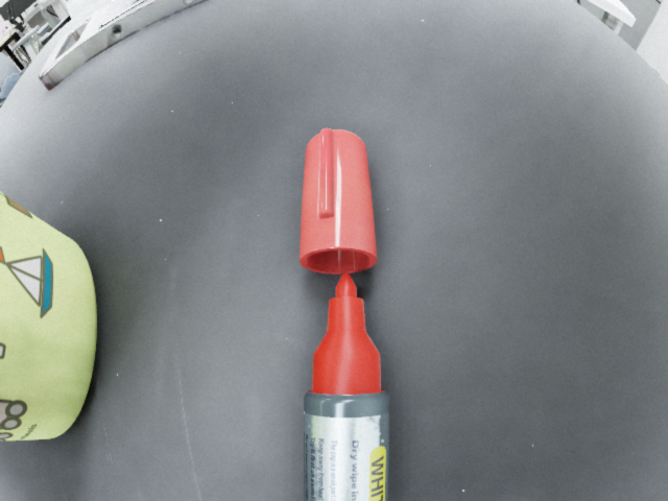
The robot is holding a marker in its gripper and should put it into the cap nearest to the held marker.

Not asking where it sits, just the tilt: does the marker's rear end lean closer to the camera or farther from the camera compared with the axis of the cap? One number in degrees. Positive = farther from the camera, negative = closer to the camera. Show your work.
If it were straight, the marker would be seen about 72° from end-on
It's seen about 72° from end-on
Its rear end leans 72 - 72 = 0°
Answer: 0
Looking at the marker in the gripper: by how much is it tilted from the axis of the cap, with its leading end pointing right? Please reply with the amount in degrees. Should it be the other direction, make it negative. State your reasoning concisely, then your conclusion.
Leading end at (345, 273)
30 mm back along its center line: (346, 408)
If it were straight, that would be at (348, 408)
The difference has a component of 2.1 px left
At about 4.78 px/mm, that's 2.1 / 4.78 = 0.4 mm
Its rear end leans asin(0.4 / 30) = 1° that way, so its leading end points right
Answer: +1
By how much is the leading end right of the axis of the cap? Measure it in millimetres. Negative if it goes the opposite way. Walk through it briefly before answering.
Leading end at (345, 273), cap at (338, 262)
Gap along the axis ≈ 2.7 mm
Pushed straight in, it lands at (345, 262)
Its miss has a component of 7.4 px right
Scale that way ≈ 4.33 px/mm
Offset = 7.4 / 4.33 = 1.7 mm
Answer: +1.7
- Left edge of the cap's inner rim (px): (305, 263)
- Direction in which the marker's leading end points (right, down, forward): [0.00, -0.93, 0.38]
